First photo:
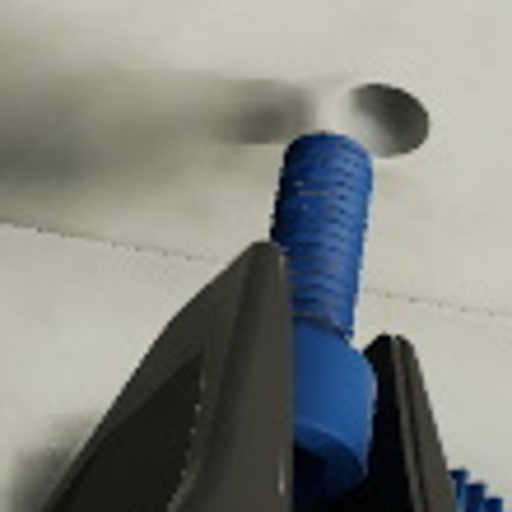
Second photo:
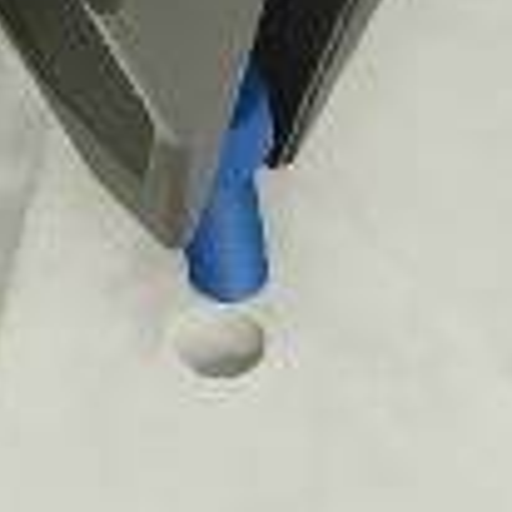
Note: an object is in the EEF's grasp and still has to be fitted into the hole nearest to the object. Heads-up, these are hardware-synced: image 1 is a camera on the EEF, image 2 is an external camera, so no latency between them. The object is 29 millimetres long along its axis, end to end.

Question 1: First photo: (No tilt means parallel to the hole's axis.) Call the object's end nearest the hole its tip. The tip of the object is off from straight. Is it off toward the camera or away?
toward
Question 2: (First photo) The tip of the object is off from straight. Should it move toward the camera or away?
away
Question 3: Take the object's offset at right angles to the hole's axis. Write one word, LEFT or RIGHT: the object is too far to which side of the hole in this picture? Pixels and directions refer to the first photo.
LEFT
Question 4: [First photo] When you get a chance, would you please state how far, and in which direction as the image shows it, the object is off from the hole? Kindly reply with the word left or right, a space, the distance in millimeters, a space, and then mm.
left 4 mm
